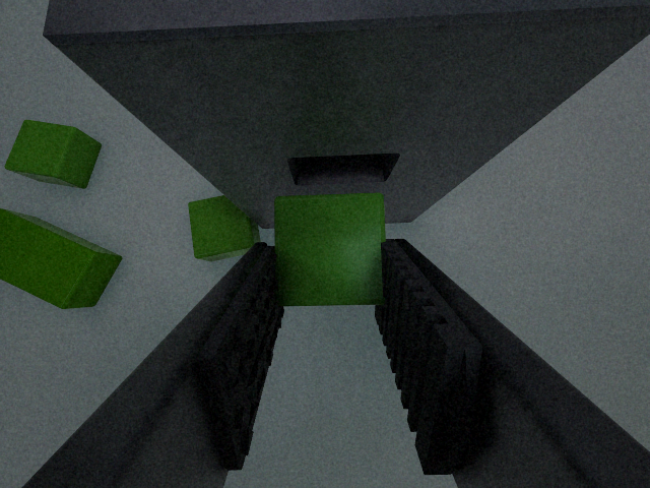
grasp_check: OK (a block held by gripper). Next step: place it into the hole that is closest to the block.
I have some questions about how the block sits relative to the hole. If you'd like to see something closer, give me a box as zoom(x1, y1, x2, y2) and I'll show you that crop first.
zoom(260, 100, 540, 380)
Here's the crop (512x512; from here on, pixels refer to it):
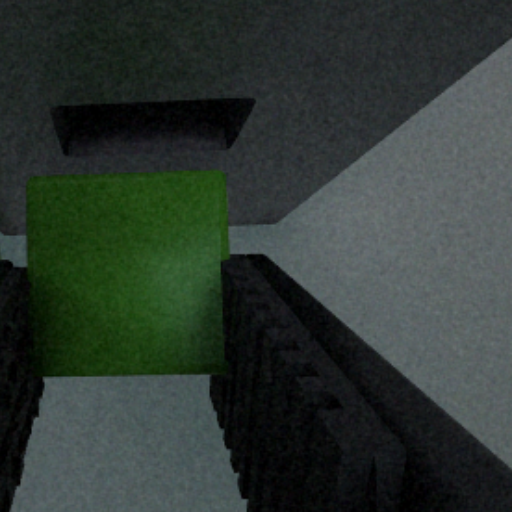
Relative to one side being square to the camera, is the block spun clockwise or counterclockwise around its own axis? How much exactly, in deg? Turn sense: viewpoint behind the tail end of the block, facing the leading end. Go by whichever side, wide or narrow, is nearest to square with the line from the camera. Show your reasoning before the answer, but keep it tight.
Across its leading end, its midline runs from [36, 187] to [217, 181]
Square to the camera, that would run from [36, 186] to [217, 181]
So it's rolled about 1° counterclockwise
=> counterclockwise, 1°
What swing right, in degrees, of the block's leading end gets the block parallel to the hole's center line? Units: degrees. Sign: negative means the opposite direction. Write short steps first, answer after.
Leading end at [126, 184]
20 mm back along its center line: [129, 310]
If it were straight, that would be at [132, 310]
The difference has a component of 3.0 px left
At about 6.49 px/mm, that's 3.0 / 6.49 = 0.5 mm
Its tail end leans asin(0.5 / 20) = 1° that way, so its leading end points right
=> -1
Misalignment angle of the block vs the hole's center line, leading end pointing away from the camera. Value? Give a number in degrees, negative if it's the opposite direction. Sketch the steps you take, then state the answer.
If it were straight, the block would be seen about 70° from end-on
It's seen about 76° from end-on
Its tail end leans 76 - 70 = 6° away from the camera, so its leading end points toward the camera
=> -6
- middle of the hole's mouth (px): [149, 130]
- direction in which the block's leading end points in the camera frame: [-0.02, -1.00, 0.07]
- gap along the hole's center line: 8.1 mm
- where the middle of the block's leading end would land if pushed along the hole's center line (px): [124, 136]
